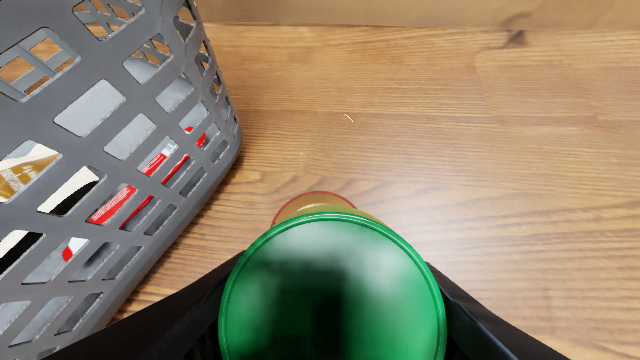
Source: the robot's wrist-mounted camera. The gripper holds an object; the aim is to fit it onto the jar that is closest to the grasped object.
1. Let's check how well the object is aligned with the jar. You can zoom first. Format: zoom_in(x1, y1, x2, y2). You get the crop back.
zoom_in(220, 100, 480, 360)
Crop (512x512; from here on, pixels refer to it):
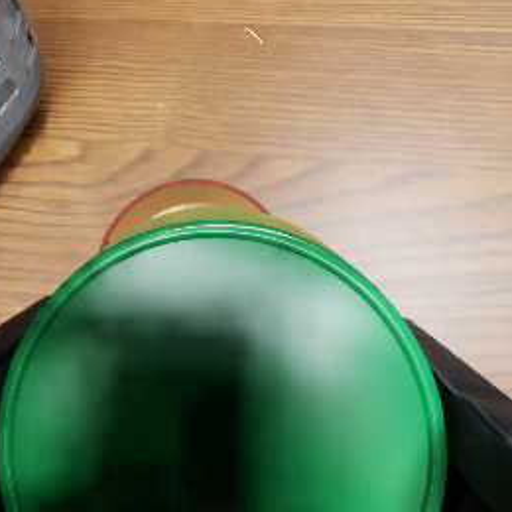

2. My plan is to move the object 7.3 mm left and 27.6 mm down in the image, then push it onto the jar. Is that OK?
Not yet. That move goes the wrong way. Tilt the object's back end 23° up in the image, pivoting on its lower end. Move the object 7.3 mm left and 27.6 mm up in the image. Then guide it straight on.
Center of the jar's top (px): (192, 271)
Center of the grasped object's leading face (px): (216, 381)
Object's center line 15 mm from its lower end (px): (217, 426)
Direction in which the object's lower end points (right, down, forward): [0.04, 0.03, 1.00]
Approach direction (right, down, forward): [0.06, 0.42, 0.91]
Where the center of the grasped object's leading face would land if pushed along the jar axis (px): (219, 376)
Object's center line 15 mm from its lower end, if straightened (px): (214, 385)
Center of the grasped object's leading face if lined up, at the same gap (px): (180, 240)
